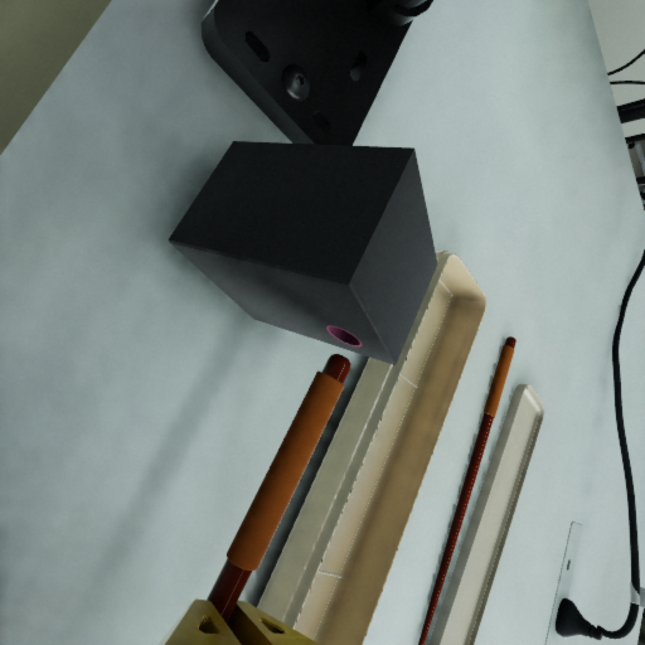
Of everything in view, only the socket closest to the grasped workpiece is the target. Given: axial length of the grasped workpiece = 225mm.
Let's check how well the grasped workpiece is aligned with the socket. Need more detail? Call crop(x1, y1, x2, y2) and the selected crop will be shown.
crop(250, 290, 440, 480)
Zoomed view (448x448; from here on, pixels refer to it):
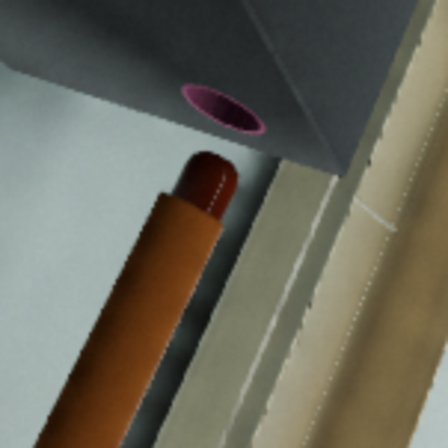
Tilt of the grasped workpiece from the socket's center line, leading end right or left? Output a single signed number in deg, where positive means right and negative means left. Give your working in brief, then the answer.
Leading end at (219,157)
30 mm back along its center line: (109,381)
If it were straight, that would be at (115,384)
The difference has a component of 7.0 px left
At about 8.54 px/mm, that's 7.0 / 8.54 = 0.8 mm
Its rear end leans asin(0.8 / 30) = 2° that way, so its leading end points right
Final answer: +2
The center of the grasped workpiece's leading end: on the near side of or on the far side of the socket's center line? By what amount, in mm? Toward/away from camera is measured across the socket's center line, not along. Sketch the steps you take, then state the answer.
Leading end at (219,157), socket at (223,110)
Gap along the axis ≈ 6.7 mm
Pushed straight in, it lands at (240,111)
Its miss has a component of 6.1 px to the near side
Scale that way ≈ 2.13 px/mm
Offset = 6.1 / 2.13 = 2.9 mm
Final answer: 2.9 mm to the near side
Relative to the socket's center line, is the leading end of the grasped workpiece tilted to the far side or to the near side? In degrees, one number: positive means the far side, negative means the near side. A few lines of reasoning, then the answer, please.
If it were straight, the grasped workpiece would be seen about 77° from end-on
It's seen about 77° from end-on
Its rear end leans 77 - 77 = 0°
Final answer: 0
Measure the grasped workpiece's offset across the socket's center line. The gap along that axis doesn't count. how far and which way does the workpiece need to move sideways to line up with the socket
2.1 mm left
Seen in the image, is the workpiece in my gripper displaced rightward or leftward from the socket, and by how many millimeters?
Rightward, 2.1 mm
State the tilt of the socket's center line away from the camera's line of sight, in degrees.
74
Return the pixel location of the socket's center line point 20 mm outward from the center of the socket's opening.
(158,249)
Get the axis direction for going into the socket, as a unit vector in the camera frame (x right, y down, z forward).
[0.42, -0.86, 0.28]
